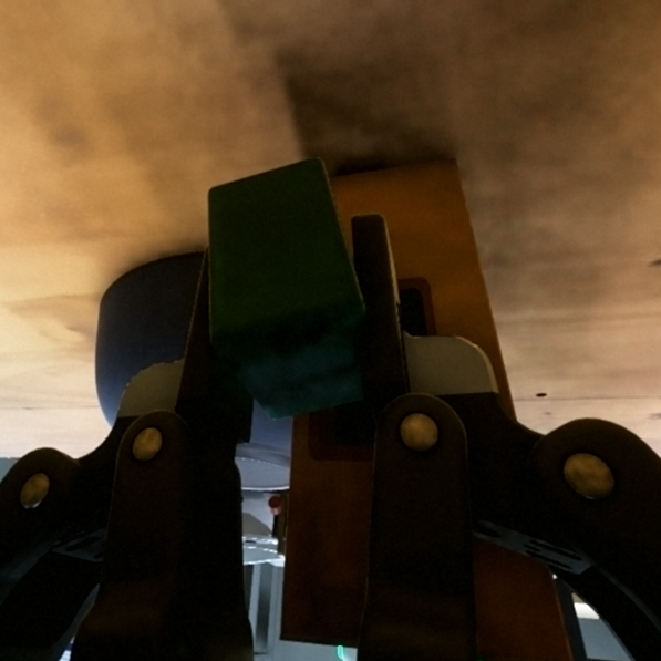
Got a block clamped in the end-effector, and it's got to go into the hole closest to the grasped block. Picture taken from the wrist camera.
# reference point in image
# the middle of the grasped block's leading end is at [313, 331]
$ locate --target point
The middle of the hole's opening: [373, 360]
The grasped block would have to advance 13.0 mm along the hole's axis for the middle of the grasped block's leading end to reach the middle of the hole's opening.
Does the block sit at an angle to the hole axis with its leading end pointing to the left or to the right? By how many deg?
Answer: Left, 1°
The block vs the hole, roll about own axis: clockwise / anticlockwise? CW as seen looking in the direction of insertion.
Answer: Anticlockwise
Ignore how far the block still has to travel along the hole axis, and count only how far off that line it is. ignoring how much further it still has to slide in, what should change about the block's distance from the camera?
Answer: make it closer
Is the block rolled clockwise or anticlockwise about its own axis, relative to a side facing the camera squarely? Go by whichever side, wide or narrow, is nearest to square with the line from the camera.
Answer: Clockwise
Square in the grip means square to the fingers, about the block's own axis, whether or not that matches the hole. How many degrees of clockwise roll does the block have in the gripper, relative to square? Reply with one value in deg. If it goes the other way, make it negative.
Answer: -10
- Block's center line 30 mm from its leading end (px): [279, 255]
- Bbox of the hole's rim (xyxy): [317, 287, 441, 445]
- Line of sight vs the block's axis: 32°
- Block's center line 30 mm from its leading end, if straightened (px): [277, 256]
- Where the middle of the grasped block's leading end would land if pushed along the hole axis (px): [324, 355]
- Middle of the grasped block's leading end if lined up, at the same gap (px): [365, 335]
